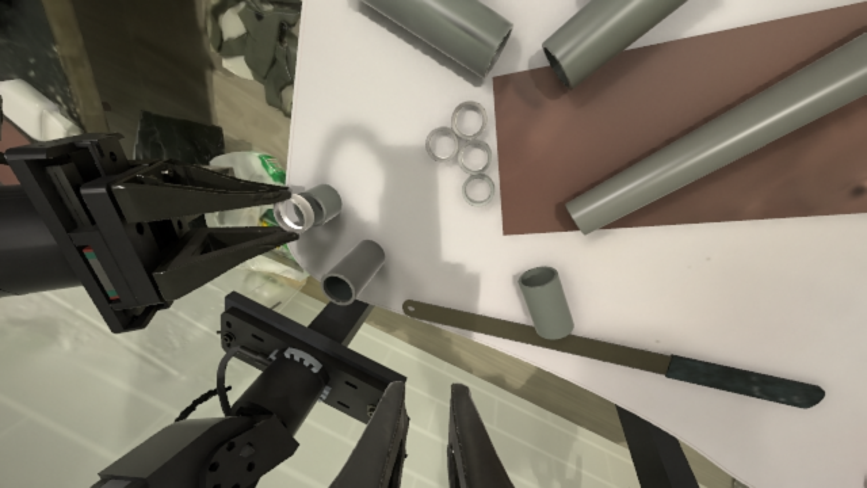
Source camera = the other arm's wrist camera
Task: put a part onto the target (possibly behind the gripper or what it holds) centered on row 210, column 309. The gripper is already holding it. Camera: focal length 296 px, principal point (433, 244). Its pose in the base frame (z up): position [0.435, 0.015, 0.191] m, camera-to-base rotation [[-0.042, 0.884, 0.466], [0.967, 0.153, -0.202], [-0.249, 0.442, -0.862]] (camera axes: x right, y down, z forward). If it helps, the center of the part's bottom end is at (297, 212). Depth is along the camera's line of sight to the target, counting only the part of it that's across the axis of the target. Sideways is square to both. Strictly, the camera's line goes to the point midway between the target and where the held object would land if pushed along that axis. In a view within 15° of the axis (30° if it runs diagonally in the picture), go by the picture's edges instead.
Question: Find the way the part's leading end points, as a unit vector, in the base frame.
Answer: [0.01, 0.02, -1.00]
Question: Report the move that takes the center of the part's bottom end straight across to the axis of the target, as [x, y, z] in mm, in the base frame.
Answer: [0.2, 4.8, 0.0]
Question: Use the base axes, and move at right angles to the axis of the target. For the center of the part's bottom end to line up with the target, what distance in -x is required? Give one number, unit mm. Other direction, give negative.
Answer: -0.2
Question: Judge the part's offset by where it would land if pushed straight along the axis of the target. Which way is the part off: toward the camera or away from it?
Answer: Away from the camera, 4.0 mm.
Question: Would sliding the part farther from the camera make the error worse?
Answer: Yes
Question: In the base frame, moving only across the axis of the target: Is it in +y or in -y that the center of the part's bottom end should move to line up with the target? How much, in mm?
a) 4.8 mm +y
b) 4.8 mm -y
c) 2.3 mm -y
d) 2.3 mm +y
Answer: a
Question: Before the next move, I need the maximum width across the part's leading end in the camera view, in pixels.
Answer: 40
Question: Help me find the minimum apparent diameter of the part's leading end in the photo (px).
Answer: 28
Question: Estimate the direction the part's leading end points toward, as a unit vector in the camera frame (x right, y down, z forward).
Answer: [0.27, -0.43, 0.86]
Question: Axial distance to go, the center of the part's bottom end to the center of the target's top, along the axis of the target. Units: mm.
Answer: 6.2 mm
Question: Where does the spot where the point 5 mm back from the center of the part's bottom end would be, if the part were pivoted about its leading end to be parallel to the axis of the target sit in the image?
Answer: (292, 214)
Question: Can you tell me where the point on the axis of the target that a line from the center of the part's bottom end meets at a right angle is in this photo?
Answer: (303, 213)
